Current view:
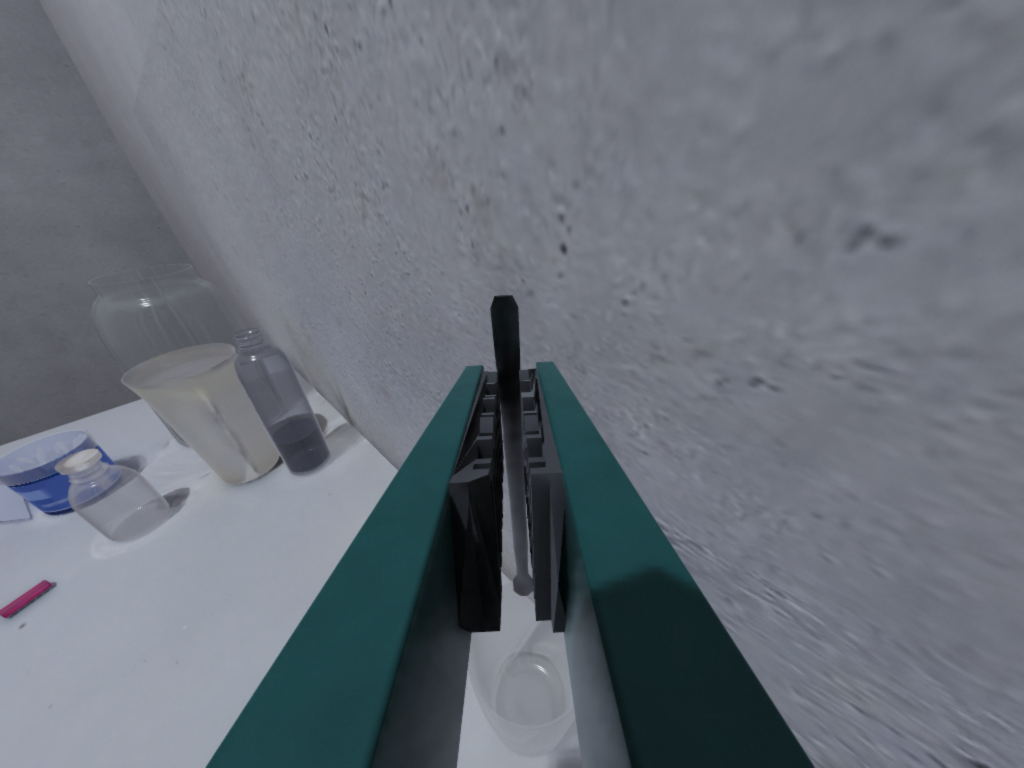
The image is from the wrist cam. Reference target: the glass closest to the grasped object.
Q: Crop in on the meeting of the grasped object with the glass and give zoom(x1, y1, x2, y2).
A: zoom(300, 418, 650, 768)
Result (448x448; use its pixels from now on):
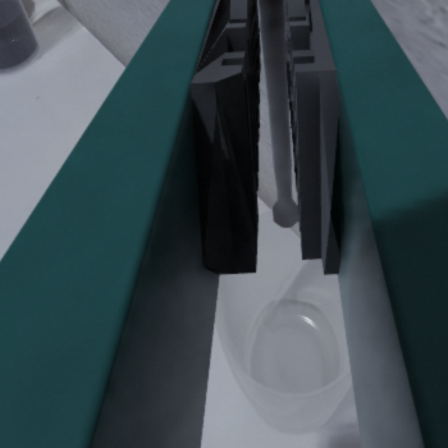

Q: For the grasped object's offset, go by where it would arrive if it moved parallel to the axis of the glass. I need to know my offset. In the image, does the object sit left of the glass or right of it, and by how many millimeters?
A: Left of it, 1 mm

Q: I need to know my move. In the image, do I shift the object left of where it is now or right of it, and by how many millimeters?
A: Right of it, 1 mm

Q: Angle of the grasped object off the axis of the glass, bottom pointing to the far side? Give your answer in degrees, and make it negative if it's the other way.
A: 1.8

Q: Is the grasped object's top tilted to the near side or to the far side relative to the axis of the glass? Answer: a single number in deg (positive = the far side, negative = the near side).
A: -1.8

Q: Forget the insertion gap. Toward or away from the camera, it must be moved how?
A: Away from the camera

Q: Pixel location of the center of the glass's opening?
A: (292, 286)

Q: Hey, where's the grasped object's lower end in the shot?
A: (286, 226)

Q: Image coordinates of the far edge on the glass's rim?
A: (287, 207)

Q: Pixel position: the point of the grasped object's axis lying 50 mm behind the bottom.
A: (281, 142)

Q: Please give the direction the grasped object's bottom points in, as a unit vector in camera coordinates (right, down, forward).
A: [0.05, 0.82, 0.57]

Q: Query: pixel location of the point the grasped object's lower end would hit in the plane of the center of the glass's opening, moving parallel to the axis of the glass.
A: (291, 302)

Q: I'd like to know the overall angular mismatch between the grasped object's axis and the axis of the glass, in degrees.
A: 1.8°
